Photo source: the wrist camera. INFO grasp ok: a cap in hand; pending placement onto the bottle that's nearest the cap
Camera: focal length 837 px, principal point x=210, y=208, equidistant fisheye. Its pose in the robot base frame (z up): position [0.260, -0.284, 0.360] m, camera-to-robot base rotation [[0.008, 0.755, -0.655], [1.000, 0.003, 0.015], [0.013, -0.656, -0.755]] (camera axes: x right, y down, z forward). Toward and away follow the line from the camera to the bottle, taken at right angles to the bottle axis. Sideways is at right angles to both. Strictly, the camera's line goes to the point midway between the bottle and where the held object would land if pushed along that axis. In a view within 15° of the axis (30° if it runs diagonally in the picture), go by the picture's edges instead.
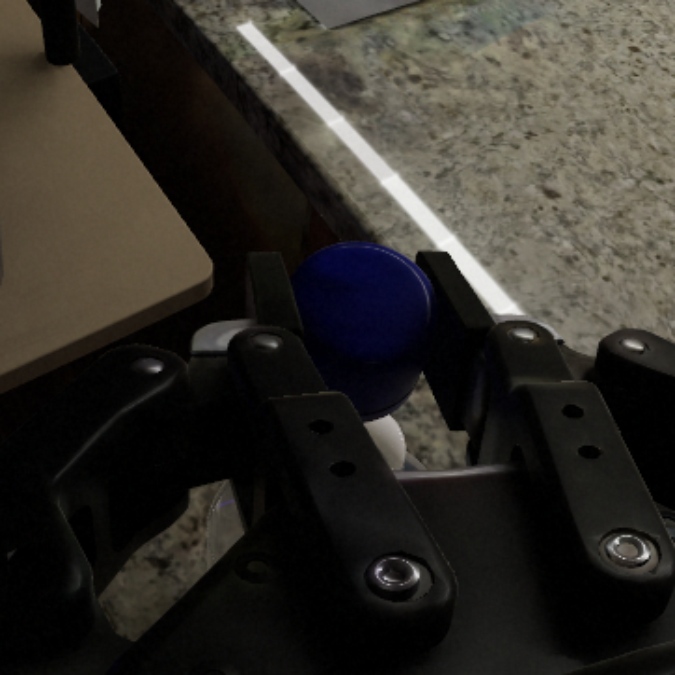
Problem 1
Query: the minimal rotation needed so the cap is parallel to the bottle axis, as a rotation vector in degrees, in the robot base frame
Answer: [-1, -1, 0]
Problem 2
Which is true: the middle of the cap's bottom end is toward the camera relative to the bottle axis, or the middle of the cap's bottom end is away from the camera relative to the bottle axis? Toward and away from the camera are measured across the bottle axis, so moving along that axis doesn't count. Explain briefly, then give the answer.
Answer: Leading end at x=348, y=358, bottle at x=354, y=445
Gap along the axis ≈ 33.5 mm
Pushed straight on, it lands at x=328, y=428
Its miss has a component of 8.2 px away from the camera
Scale that way ≈ 3.65 px/mm
Offset = 8.2 / 3.65 = 2.2 mm
Final answer: Away
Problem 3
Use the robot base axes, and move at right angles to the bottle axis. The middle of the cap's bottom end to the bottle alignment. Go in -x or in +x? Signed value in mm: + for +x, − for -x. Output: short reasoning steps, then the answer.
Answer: Move right ≈ 7.6 mm, along [0.37, 0.93, 0.00]
Move away from the camera ≈ -2.2 mm, along [-0.93, 0.37, 0.00]
x: 7.6 × 0.37 + -2.2 × -0.93 = 4.9 mm
Final answer: 4.9
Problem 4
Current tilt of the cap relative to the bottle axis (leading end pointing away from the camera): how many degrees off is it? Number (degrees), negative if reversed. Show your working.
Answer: Leading end at x=348, y=358
20 mm back along its center line: x=361, y=306
If it were straight, that would be at x=363, y=305
The difference has a component of 2.1 px toward the camera
At about 4.24 px/mm, that's 2.1 / 4.24 = 0.5 mm
Its top leans asin(0.5 / 20) = 1° that way, so its leading end points away from the camera
Final answer: 1
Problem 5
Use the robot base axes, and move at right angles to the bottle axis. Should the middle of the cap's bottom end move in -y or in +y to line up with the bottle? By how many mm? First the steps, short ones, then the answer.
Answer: Move right ≈ 7.6 mm, along [0.37, 0.93, 0.00]
Move away from the camera ≈ -2.2 mm, along [-0.93, 0.37, 0.00]
y: 7.6 × 0.93 + -2.2 × 0.37 = 6.3 mm
Final answer: 6.3 mm +y
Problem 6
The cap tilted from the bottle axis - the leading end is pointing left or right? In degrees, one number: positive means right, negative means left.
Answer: 1
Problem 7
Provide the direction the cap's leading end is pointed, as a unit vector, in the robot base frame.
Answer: [-0.02, 0.02, -1.00]
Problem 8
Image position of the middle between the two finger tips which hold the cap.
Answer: x=344, y=296
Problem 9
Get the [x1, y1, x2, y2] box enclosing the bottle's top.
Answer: [303, 400, 405, 493]
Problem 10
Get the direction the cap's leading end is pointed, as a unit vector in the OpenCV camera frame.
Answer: [0.01, 0.64, 0.77]
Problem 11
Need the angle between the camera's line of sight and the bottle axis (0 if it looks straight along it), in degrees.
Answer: 27
